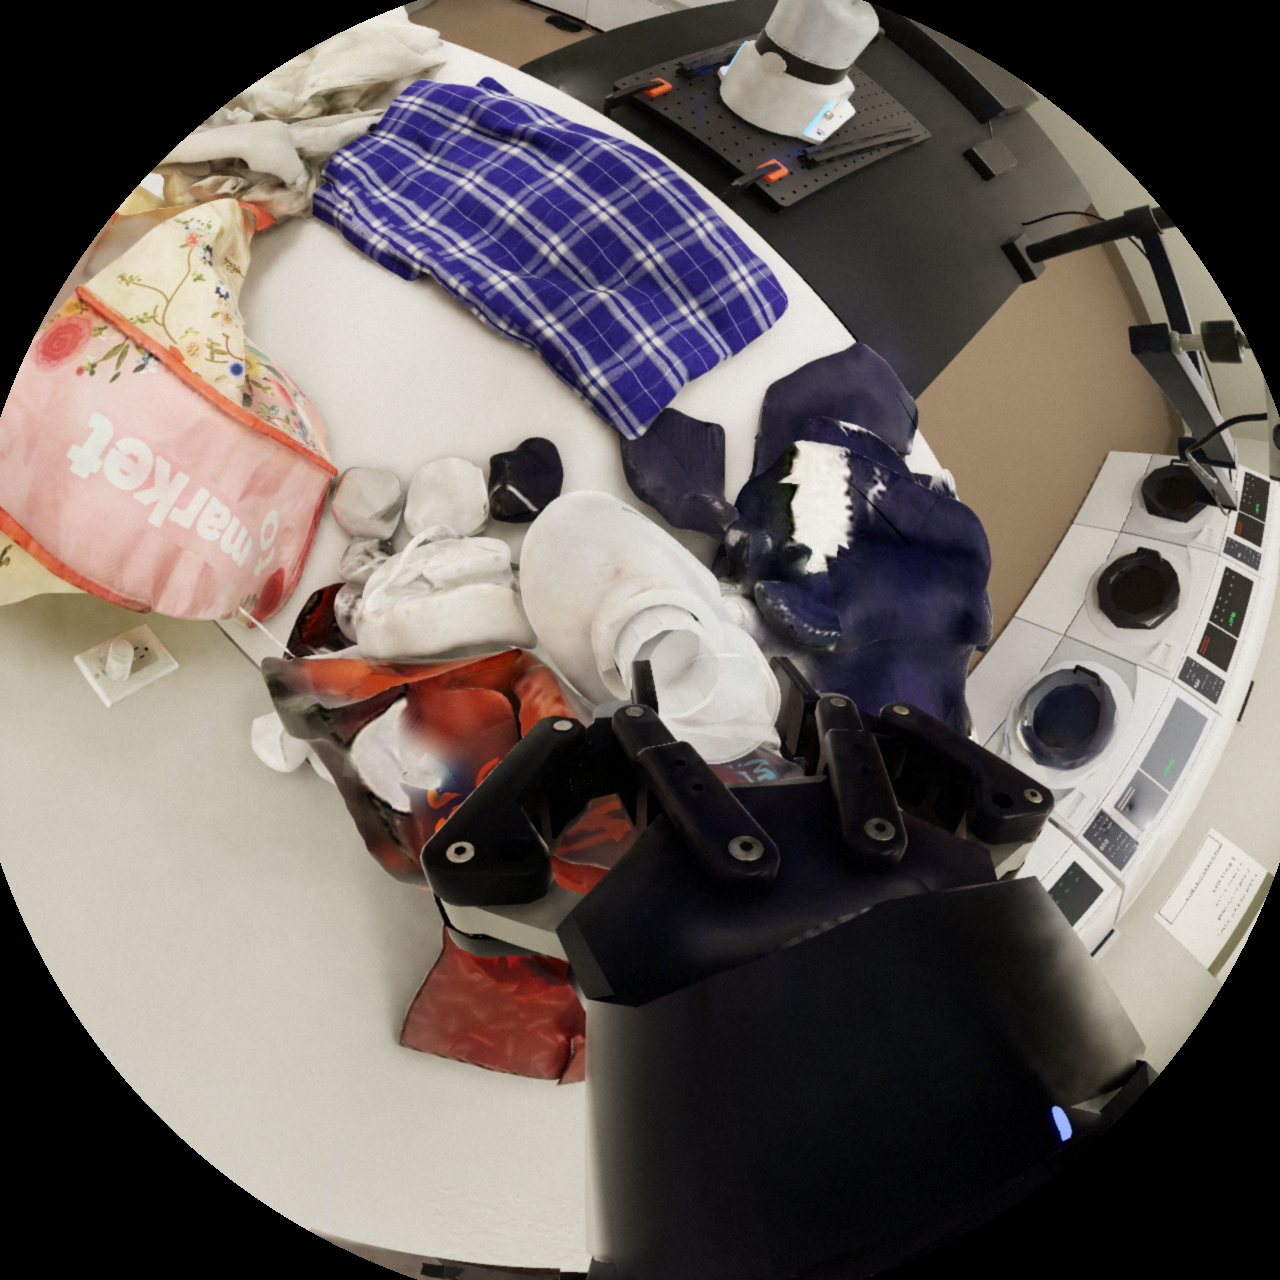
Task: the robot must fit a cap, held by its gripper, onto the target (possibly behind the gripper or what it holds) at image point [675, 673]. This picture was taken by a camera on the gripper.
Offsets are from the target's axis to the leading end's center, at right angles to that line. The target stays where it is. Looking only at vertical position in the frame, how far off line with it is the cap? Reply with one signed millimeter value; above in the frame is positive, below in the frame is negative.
+0.7 mm
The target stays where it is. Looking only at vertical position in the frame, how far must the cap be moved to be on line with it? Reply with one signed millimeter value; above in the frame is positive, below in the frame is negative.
-0.7 mm
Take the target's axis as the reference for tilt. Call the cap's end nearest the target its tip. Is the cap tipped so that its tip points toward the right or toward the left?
Its tip points toward the right.
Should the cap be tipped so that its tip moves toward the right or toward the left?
Its tip should move toward the left.
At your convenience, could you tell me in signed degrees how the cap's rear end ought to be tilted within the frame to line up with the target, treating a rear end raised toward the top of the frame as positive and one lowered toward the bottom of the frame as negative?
+4°
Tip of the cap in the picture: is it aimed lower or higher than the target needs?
higher
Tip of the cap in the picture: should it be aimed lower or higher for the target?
lower
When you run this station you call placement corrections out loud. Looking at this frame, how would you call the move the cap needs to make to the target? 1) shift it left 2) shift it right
1
